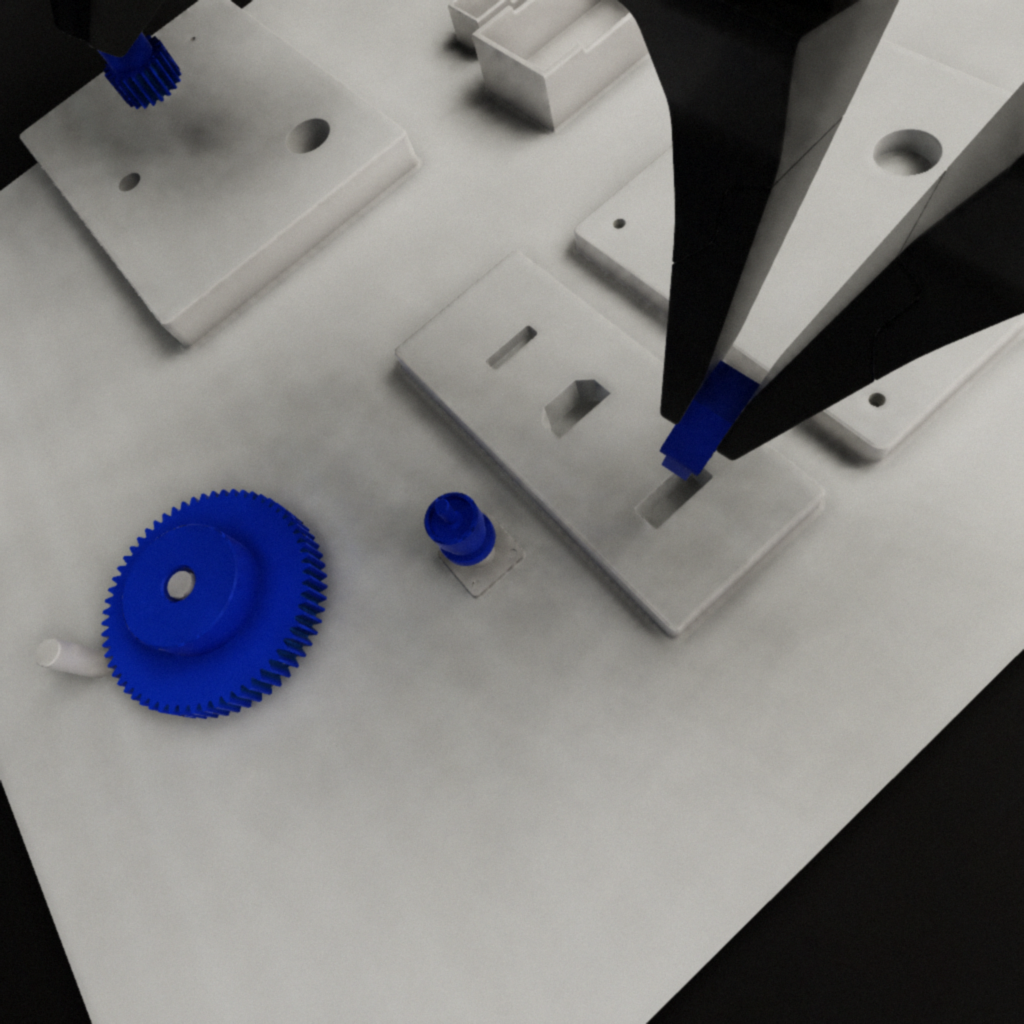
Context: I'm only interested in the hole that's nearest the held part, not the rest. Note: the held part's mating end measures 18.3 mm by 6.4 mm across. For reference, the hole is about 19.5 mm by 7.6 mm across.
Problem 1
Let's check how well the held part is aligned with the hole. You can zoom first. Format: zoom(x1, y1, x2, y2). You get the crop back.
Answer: zoom(600, 300, 830, 530)
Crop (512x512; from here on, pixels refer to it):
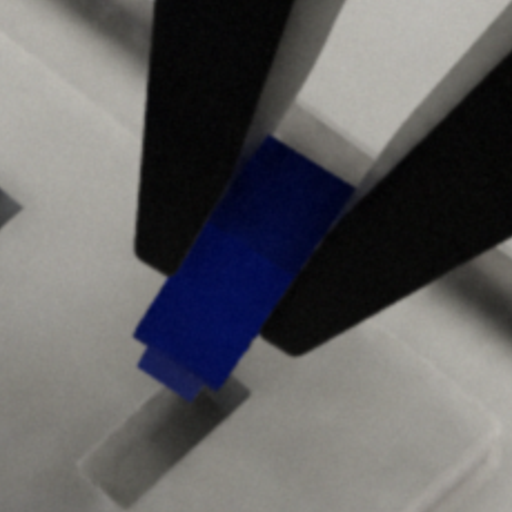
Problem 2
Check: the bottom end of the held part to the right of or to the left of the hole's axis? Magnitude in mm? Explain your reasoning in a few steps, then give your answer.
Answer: Bottom at (215, 314), hole at (163, 429)
Gap along the axis ≈ 18.9 mm
Pushed straight in, it lands at (212, 394)
Its miss has a component of 49.0 px to the right
Scale that way ≈ 9.33 px/mm
Offset = 49.0 / 9.33 = 5.3 mm
Final answer: right, 5.3 mm
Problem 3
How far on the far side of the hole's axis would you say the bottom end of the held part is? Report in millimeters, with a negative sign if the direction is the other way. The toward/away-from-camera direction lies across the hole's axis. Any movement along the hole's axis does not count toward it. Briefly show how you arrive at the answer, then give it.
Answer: Bottom at (215, 314), hole at (163, 429)
Gap along the axis ≈ 18.9 mm
Pushed straight in, it lands at (212, 394)
Its miss has a component of 34.7 px further from the camera
Scale that way ≈ 8.25 px/mm
Offset = 34.7 / 8.25 = 4.2 mm
Final answer: +4.2
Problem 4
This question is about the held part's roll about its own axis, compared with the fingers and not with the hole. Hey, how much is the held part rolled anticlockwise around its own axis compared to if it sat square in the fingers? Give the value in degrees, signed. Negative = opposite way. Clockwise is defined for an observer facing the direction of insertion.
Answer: -1
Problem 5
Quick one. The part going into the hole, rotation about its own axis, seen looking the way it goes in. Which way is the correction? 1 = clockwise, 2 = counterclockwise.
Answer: 1
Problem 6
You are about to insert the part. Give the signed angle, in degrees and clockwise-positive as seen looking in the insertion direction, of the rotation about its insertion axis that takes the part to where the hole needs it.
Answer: +12°
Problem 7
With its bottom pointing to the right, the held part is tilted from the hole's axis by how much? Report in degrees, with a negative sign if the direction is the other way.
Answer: -11
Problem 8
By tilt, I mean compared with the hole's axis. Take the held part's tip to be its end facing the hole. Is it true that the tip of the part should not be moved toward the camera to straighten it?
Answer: No
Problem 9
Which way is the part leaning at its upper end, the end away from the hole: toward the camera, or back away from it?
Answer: Toward the camera
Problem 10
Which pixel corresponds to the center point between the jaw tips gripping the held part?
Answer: (243, 283)
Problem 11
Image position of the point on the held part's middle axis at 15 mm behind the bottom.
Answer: (250, 255)
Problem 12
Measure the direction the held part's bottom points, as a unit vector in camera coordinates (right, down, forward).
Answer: [0.05, 0.25, 0.97]
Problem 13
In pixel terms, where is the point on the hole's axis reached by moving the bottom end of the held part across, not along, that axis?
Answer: (160, 352)
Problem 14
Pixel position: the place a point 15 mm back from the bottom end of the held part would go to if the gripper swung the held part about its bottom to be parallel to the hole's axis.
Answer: (217, 236)
